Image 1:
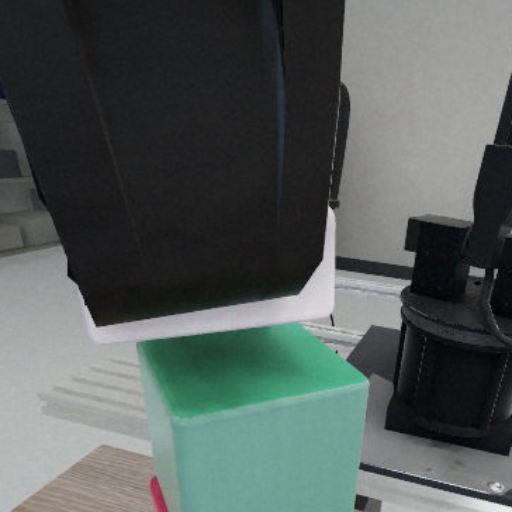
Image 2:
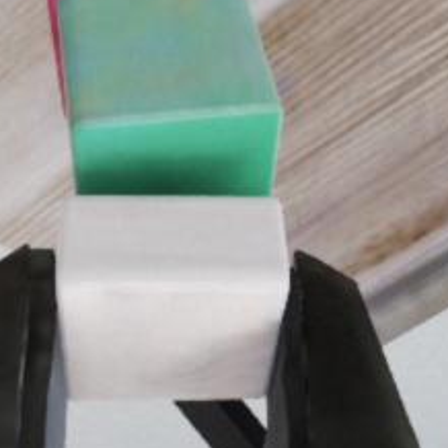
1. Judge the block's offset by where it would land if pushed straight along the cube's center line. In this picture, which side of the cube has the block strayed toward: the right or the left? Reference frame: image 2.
It has strayed toward the left.
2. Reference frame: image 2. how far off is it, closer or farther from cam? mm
farther, 6.0 mm
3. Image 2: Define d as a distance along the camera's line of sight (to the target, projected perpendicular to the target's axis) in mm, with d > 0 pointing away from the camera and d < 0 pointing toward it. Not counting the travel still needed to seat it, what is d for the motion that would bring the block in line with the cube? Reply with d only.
-6.0
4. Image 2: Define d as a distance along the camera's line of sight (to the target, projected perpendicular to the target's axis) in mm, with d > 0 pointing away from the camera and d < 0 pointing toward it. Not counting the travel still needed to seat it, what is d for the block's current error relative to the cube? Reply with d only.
6.0
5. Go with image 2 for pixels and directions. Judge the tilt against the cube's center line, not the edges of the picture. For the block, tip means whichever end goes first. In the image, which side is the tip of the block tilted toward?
Right
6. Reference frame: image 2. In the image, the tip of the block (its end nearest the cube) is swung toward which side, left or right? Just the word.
right
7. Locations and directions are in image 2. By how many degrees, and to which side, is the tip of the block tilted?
6° to the right
